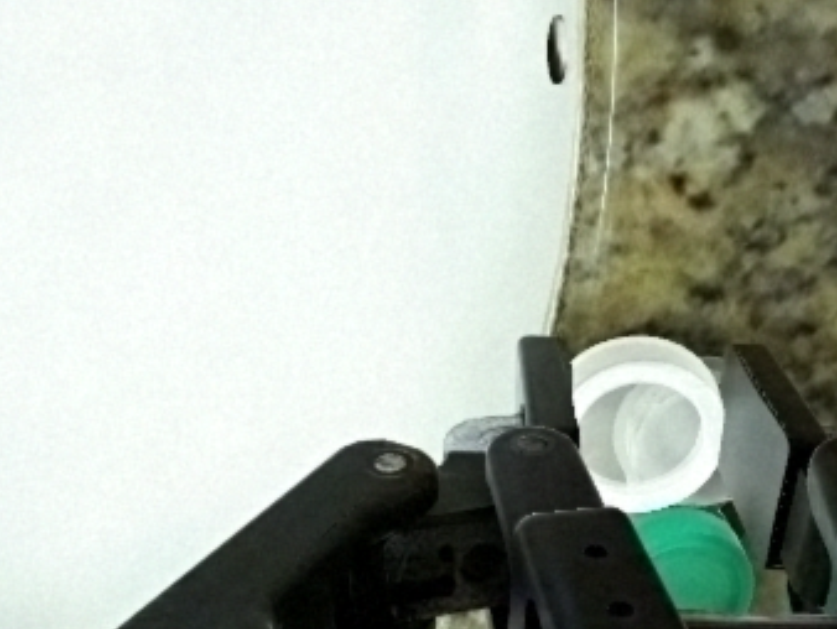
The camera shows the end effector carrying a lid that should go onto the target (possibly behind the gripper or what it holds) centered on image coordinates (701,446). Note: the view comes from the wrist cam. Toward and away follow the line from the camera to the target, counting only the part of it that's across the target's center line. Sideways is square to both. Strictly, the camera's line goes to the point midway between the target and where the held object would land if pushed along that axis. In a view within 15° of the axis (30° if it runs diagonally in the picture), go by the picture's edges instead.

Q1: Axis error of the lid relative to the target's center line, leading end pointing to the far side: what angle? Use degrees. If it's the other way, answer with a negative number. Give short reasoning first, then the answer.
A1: If it were straight, the lid would be seen about 28° from end-on
It's seen about 29° from end-on
Its back end leans 29 - 28 = 1° to the far side, so its leading end points to the near side
Answer: -1
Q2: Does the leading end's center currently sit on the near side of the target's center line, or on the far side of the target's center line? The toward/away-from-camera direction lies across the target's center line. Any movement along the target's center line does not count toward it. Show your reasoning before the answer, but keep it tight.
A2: Leading end at [631, 416], target at [701, 446]
Gap along the axis ≈ 7.5 mm
Pushed straight on, it lands at [625, 398]
Its miss has a component of 71.3 px to the near side
Scale that way ≈ 4.67 px/mm
Offset = 71.3 / 4.67 = 15.3 mm
Answer: near side
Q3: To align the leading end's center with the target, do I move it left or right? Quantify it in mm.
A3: right, 9.7 mm
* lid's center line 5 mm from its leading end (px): [635, 430]
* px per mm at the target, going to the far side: 4.5
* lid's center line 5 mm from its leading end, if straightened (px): [635, 429]
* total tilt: 1°
